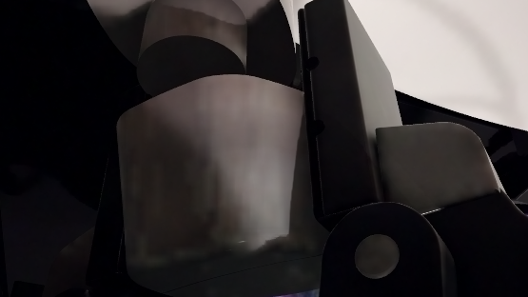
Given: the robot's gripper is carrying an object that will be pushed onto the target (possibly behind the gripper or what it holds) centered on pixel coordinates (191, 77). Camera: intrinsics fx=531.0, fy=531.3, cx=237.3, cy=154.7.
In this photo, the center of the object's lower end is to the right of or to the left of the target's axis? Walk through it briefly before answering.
Leading end at (248,144), target at (191,77)
Gap along the axis ≈ 10.8 mm
Pushed straight on, it lands at (249,93)
Its miss has a component of 58.7 px to the right
Scale that way ≈ 5.99 px/mm
Offset = 58.7 / 5.99 = 9.8 mm
So: Right
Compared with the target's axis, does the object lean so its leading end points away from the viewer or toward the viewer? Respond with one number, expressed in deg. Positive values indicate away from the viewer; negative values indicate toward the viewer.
-12
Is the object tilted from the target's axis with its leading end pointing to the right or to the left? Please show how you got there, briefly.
Leading end at (248,144)
20 mm back along its center line: (269,270)
If it were straight, that would be at (247,262)
The difference has a component of 24.4 px to the right
At about 7.11 px/mm, that's 24.4 / 7.11 = 3.4 mm
Its back end leans asin(3.4 / 20) = 10° that way, so its leading end points to the left
So: Left
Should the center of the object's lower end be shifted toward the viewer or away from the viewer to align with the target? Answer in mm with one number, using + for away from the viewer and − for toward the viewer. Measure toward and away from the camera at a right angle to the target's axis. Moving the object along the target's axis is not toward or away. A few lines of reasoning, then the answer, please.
Leading end at (248,144), target at (191,77)
Gap along the axis ≈ 10.8 mm
Pushed straight on, it lands at (249,93)
Its miss has a component of 12.6 px away from the viewer
Scale that way ≈ 4.06 px/mm
Offset = 12.6 / 4.06 = 3.1 mm
So: -3.1
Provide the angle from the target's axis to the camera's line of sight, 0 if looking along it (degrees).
47 degrees
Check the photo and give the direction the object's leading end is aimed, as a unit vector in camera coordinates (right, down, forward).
[-0.14, -0.91, 0.38]
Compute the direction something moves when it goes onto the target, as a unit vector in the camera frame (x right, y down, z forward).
[0.02, -0.82, 0.57]
